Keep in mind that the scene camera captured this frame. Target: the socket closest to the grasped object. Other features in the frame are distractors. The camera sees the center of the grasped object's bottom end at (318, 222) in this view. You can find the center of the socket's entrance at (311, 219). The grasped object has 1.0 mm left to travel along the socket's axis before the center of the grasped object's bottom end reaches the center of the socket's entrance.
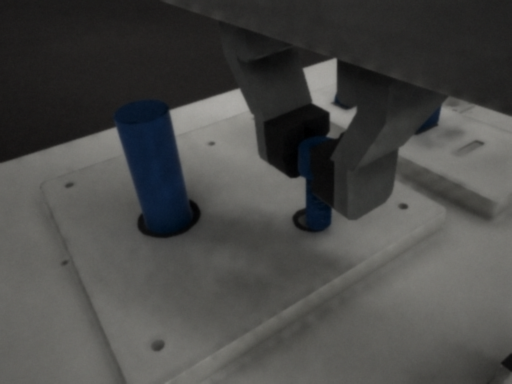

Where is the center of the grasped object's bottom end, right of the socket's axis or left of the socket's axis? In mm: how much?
Right, 2.3 mm
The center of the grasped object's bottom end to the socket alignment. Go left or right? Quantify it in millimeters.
Left, 2.3 mm
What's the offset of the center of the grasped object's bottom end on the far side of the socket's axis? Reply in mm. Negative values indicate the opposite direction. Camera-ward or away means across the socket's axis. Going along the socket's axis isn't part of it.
-2.6
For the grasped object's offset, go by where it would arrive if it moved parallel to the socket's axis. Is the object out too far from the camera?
No
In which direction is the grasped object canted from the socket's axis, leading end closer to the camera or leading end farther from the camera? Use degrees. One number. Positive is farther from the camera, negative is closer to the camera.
0
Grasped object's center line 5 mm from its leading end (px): (318, 210)
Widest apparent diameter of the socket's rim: 27 px
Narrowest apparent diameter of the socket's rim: 17 px
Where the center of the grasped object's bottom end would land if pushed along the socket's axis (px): (318, 224)
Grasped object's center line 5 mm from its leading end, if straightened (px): (318, 210)
